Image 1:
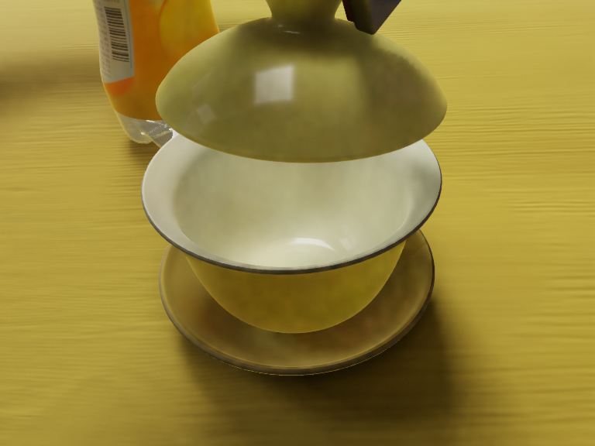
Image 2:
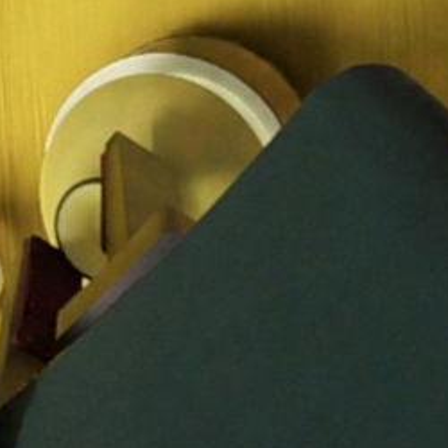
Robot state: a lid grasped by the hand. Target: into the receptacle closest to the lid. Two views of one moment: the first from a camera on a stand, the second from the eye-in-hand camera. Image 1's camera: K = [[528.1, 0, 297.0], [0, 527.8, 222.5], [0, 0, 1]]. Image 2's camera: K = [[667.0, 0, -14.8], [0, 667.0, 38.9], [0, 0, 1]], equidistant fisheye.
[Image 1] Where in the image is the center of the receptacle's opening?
[291, 167]
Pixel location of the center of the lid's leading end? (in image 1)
[301, 94]
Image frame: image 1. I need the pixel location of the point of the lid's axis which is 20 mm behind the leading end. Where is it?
[303, 15]
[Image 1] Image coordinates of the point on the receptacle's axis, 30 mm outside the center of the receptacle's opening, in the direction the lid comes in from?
[285, 74]
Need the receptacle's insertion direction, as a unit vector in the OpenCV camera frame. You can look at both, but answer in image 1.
[0.04, 0.77, 0.64]
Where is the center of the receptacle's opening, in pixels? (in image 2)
[162, 190]
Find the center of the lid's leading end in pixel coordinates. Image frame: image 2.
[152, 203]
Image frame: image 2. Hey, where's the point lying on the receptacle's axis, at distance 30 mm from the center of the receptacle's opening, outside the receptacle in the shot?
[128, 218]
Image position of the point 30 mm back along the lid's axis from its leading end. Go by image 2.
[102, 231]
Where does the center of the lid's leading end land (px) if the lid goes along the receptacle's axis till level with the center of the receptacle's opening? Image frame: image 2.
[181, 178]
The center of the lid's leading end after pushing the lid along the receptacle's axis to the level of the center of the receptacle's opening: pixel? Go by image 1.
[304, 179]
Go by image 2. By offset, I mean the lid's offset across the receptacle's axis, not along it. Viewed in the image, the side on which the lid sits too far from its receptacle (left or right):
Right
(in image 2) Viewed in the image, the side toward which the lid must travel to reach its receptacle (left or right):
Left
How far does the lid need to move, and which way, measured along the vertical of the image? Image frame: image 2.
5 mm toward the bottom
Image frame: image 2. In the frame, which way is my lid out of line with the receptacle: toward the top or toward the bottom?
top
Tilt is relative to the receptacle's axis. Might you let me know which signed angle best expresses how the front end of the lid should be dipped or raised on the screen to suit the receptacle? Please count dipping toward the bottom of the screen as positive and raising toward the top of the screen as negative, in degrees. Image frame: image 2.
-2.9°
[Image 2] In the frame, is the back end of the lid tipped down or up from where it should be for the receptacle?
up
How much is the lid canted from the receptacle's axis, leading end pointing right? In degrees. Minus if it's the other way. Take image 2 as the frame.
4.1
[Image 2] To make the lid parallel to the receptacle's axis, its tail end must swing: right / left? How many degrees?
right, 4.1 degrees
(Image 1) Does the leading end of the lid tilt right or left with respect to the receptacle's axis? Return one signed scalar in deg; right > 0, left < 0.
-3.4
